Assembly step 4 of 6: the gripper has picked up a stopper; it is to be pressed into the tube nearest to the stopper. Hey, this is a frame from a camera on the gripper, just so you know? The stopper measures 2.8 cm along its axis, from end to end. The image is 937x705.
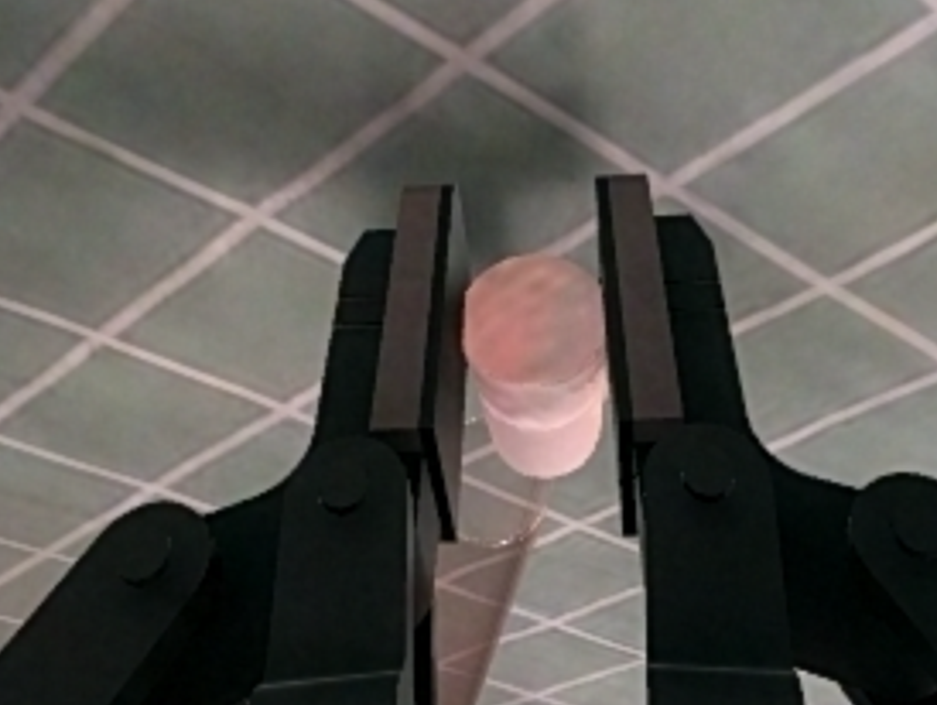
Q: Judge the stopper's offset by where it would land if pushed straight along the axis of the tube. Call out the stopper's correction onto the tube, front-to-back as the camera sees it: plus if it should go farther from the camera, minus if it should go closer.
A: -3.9 mm
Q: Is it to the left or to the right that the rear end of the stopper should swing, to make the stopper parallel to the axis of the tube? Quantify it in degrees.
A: 11.8° right
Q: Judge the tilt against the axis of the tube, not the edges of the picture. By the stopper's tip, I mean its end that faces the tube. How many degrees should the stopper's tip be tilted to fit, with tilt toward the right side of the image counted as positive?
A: -11.8°
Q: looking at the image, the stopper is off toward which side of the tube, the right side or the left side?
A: the right side
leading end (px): (545, 426)
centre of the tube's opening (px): (487, 477)
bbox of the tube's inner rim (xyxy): [427, 420, 547, 539]
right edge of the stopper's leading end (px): (599, 439)
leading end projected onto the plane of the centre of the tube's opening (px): (532, 466)
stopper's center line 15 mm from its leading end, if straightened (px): (561, 375)
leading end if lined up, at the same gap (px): (498, 437)
